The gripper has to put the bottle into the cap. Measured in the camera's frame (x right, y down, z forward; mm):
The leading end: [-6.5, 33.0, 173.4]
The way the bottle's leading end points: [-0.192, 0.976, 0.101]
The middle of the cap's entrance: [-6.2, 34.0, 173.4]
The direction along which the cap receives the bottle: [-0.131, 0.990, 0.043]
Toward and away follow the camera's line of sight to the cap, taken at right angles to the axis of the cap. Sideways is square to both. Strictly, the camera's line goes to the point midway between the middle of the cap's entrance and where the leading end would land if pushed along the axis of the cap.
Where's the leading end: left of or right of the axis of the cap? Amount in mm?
Left, 0.4 mm
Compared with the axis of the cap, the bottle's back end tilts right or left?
Right
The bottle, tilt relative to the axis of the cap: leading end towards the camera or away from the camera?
Away
